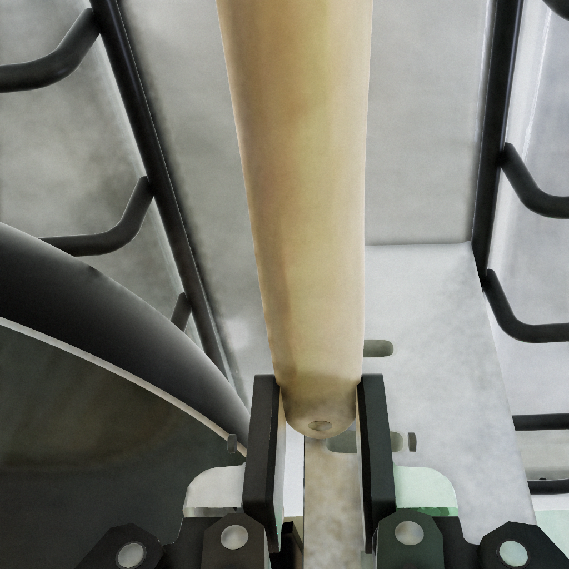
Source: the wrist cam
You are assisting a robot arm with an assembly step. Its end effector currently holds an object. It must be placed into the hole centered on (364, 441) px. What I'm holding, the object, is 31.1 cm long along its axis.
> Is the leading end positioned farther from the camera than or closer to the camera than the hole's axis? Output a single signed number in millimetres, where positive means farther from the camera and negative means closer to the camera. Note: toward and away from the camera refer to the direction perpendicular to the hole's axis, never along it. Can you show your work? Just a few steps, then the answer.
Leading end at (321,429), hole at (364,441)
Gap along the axis ≈ 3.3 mm
Pushed straight in, it lands at (321,435)
Its miss has a component of 4.7 px farther from the camera
Scale that way ≈ 3.17 px/mm
Offset = 4.7 / 3.17 = 1.5 mm
=> +1.5
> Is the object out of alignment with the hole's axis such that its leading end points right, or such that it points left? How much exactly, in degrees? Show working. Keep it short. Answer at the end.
Leading end at (321,429)
50 mm back along its center line: (313,338)
If it were straight, that would be at (316,310)
The difference has a component of 2.5 px left
At about 4.56 px/mm, that's 2.5 / 4.56 = 0.5 mm
Its back end leans asin(0.5 / 50) = 1° that way, so its leading end points right
=> 1° right
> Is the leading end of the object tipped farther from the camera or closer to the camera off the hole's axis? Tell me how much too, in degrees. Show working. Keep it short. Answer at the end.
If it were straight, the object would be seen about 31° from end-on
It's seen about 23° from end-on
Its back end leans 31 - 23 = 8° closer to the camera, so its leading end points farther from the camera
=> 8° farther
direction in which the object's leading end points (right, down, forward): [0.08, 0.57, 0.82]
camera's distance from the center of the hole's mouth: 19.2 cm
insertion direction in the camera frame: [0.06, 0.69, 0.72]
